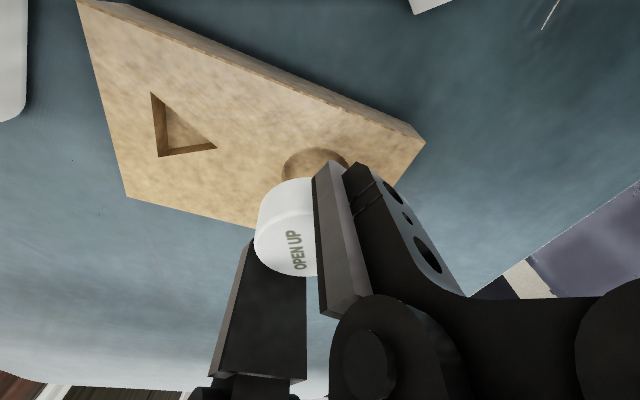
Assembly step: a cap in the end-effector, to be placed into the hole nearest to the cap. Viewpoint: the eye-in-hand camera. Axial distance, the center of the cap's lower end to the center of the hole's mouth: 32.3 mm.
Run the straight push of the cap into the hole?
No. Swing the cap's tail end 5° left, pivoting on its leading end. Move the cap 3 mm right and 7 mm away from the camera. Then push it straight in.
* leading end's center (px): [307, 215]
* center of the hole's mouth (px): [316, 179]
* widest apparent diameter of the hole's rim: 70 px
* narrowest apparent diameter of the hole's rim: 59 px
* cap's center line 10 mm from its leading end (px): [308, 239]
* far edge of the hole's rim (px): [314, 206]
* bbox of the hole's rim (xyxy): [281, 147, 351, 206]
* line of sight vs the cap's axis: 45°
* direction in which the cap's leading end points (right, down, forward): [-0.07, -0.65, 0.76]
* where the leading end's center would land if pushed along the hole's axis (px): [311, 165]
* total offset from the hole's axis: 8 mm
